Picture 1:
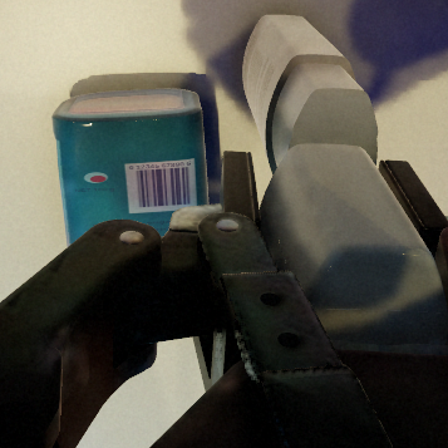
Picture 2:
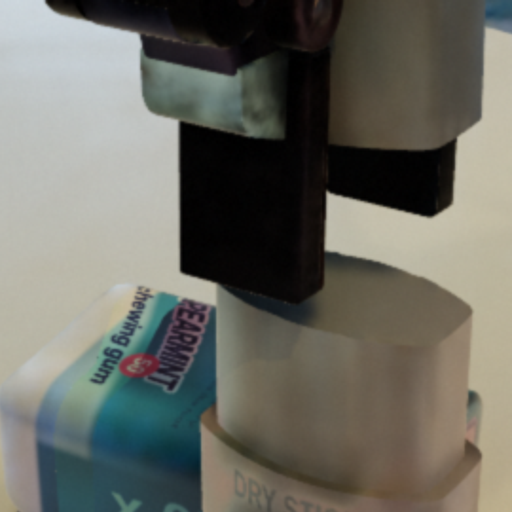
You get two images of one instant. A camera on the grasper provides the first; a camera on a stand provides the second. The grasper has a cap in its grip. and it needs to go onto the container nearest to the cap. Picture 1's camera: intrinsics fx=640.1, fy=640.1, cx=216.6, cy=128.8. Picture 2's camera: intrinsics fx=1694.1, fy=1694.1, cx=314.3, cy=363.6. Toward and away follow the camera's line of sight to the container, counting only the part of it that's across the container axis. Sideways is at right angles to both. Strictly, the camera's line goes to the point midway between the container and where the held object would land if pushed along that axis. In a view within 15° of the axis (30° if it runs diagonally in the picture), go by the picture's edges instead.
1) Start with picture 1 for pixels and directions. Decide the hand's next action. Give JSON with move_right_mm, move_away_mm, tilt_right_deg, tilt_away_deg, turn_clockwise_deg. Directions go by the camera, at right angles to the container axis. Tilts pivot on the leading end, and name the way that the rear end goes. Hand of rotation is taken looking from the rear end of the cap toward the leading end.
{"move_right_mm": 11.3, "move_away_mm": -2.8, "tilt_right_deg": 1, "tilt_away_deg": -1, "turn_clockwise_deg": 0}

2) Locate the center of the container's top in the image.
[332, 159]

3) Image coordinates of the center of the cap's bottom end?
[316, 233]

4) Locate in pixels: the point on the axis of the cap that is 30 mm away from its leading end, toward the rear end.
[346, 315]

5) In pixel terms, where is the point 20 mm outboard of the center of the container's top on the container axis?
[350, 192]

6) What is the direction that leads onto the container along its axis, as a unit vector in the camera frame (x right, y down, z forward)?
[-0.05, -0.34, 0.94]

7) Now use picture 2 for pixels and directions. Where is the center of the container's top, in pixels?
[342, 292]

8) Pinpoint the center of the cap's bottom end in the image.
[329, 106]

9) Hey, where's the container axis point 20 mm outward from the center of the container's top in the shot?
[345, 172]

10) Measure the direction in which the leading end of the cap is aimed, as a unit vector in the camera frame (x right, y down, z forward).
[0.00, 0.87, 0.49]

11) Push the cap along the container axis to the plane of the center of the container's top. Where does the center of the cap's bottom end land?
[326, 259]

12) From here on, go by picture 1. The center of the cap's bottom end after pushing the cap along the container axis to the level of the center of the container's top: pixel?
[298, 186]

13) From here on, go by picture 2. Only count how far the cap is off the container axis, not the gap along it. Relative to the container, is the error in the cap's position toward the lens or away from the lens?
Away from the lens
